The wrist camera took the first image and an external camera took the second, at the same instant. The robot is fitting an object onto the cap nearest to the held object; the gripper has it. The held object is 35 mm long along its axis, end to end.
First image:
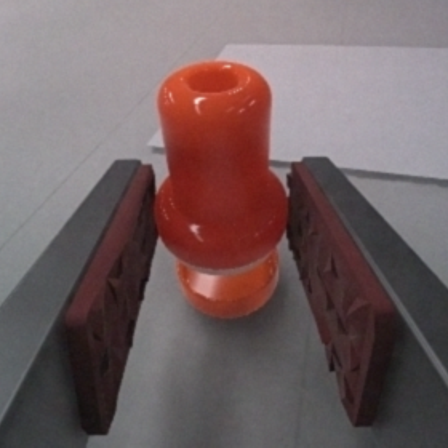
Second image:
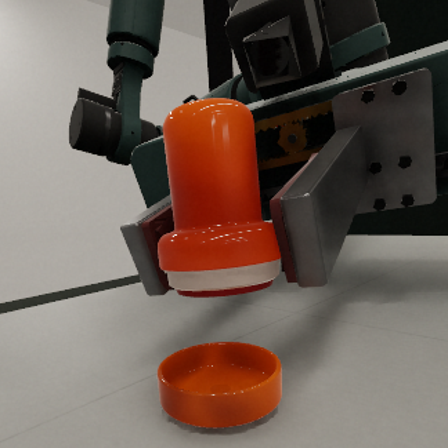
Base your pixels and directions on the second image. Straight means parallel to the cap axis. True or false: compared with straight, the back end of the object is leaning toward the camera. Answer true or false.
false
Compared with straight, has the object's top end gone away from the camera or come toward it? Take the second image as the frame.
Away
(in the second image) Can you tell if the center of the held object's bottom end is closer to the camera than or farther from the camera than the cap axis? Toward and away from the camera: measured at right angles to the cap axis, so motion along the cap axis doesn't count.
farther
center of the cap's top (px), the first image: [226, 255]
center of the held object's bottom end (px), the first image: [222, 233]
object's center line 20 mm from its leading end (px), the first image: [218, 158]
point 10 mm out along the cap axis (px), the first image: [222, 228]
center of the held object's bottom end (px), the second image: [224, 286]
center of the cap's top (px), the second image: [218, 363]
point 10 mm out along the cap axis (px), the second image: [215, 317]
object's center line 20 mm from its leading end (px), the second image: [214, 189]
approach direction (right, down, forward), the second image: [0.07, 0.97, 0.21]
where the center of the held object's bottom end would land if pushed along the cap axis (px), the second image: [228, 353]
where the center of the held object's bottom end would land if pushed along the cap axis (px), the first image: [229, 275]
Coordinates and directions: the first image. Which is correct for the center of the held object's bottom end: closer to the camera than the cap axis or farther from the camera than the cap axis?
closer
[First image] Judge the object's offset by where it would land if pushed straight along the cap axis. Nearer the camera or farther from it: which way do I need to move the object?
Farther from it.
